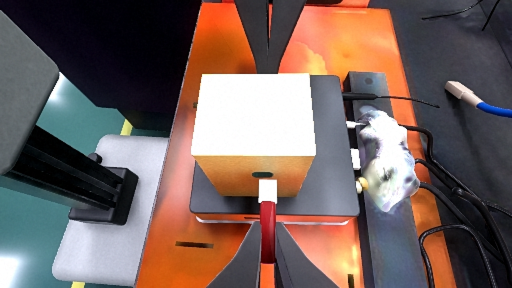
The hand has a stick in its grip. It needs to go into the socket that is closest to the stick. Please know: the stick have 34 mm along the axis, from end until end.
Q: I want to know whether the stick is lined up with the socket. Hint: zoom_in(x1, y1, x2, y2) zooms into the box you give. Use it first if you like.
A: zoom_in(220, 170, 320, 270)
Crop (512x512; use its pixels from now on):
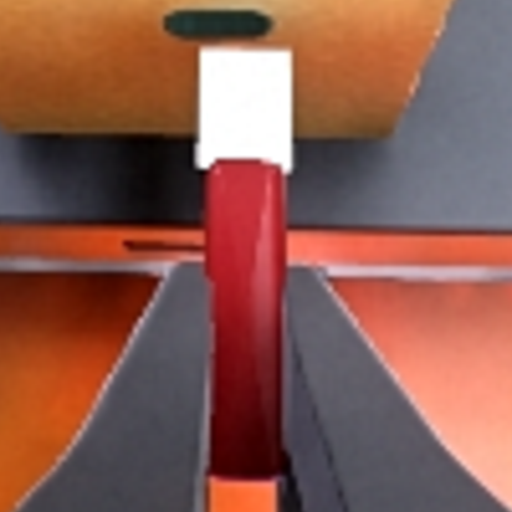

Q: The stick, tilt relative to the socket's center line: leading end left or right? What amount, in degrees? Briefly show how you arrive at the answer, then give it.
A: Leading end at [245, 52]
30 mm back along its center line: [244, 423]
If it were straight, that would be at [244, 423]
The difference has a component of 0.3 px right
At about 12.68 px/mm, that's 0.3 / 12.68 = 0.0 mm
Its tail end leans asin(0.0 / 30) = 0° that way
Final answer: 0°

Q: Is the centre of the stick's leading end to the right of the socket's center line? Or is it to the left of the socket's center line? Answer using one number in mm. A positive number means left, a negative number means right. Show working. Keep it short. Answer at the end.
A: Leading end at [245, 52], socket at [218, 25]
Gap along the axis ≈ 2.5 mm
Pushed straight in, it lands at [245, 25]
Its miss has a component of 27.0 px right
Scale that way ≈ 11.24 px/mm
Offset = 27.0 / 11.24 = 2.4 mm
Final answer: -2.4

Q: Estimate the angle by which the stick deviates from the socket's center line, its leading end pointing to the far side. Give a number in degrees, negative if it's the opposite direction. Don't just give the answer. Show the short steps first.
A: If it were straight, the stick would be seen about 73° from end-on
It's seen about 77° from end-on
Its tail end leans 77 - 73 = 4° to the far side, so its leading end points to the near side
Final answer: -4

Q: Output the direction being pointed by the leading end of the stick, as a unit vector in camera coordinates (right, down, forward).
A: [0.02, -0.93, 0.37]

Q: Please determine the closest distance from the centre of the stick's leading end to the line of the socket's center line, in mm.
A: 2.4 mm
